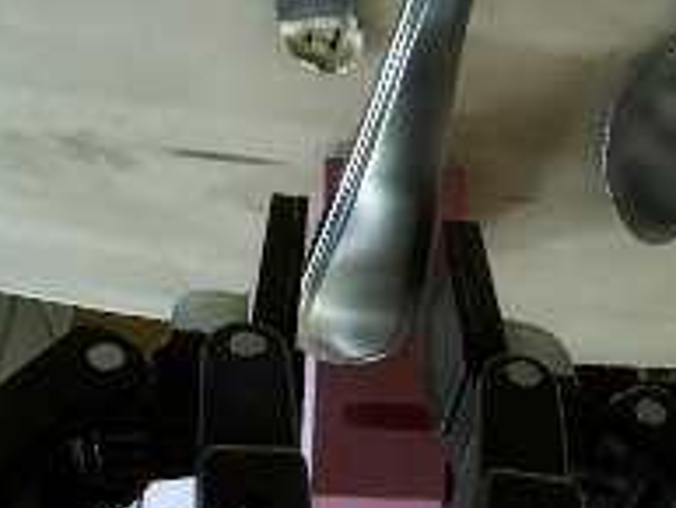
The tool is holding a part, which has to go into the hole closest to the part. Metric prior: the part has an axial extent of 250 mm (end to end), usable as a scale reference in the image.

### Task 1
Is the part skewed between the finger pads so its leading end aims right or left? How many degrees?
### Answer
0°
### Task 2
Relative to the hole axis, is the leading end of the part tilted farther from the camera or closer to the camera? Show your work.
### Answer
If it were straight, the part would be seen about 23° from end-on
It's seen about 34° from end-on
Its rear end leans 34 - 23 = 11° farther from the camera, so its leading end points closer to the camera
=> closer
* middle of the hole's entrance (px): (396, 416)
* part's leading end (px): (341, 358)
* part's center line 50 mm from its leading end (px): (384, 196)
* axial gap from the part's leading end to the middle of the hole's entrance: 22.2 mm
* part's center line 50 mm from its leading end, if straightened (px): (370, 238)
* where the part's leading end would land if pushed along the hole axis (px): (332, 393)
